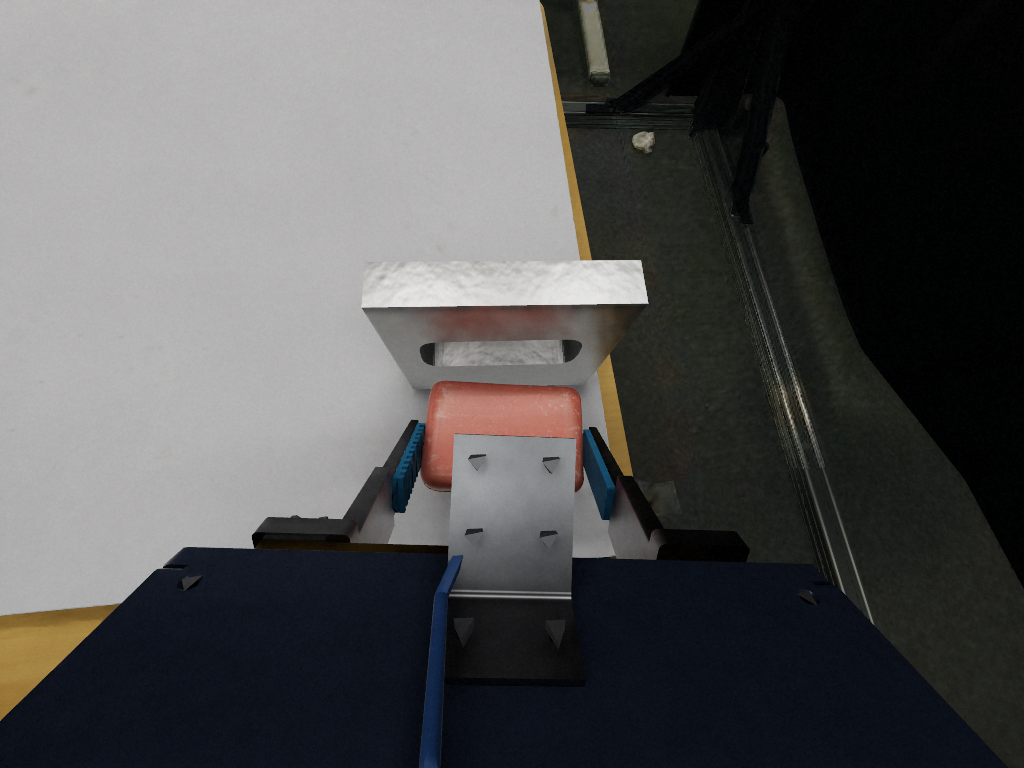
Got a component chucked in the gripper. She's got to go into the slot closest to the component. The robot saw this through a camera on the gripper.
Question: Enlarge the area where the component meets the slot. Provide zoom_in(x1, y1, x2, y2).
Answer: zoom_in(370, 240, 650, 520)
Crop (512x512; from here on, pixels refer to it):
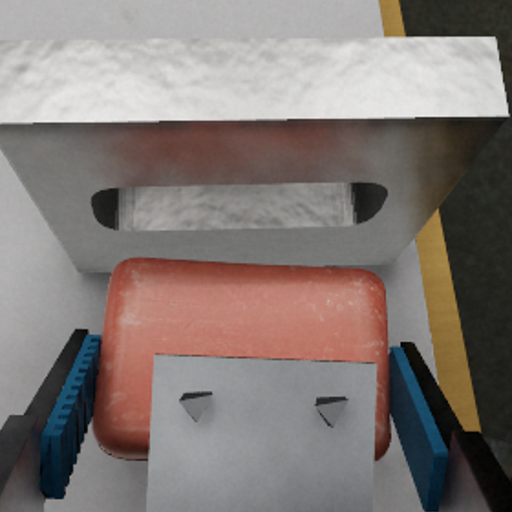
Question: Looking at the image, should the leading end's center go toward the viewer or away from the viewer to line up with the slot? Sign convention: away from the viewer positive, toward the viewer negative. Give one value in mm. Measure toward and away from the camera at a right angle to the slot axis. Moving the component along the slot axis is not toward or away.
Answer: -12
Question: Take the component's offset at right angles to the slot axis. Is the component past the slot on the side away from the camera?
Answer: Yes
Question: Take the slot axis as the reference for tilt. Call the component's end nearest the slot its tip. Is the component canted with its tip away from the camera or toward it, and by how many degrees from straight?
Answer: Tip away from the camera, 5°
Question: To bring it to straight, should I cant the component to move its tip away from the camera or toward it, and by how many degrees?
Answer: Tip toward the camera, 5°
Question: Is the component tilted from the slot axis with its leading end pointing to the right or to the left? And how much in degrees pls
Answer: right, 5 deg
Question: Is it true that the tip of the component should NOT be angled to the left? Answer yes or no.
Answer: no
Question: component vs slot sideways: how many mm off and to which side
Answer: 2 mm, right
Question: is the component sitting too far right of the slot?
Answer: yes
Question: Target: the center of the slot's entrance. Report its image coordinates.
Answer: (239, 208)
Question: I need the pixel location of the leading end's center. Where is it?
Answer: (247, 271)
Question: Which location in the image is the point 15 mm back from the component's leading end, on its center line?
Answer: (245, 320)
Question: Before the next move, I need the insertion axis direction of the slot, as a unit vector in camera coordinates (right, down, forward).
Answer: [-0.05, -0.95, 0.30]
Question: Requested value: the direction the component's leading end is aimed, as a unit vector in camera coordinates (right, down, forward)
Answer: [0.03, -0.92, 0.38]
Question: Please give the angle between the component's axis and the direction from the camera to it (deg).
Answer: 68 deg
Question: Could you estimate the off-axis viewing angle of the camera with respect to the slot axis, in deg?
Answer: 68 deg
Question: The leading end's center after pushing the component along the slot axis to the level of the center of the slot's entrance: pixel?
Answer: (245, 223)
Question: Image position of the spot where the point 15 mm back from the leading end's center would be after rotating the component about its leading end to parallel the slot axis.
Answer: (249, 321)
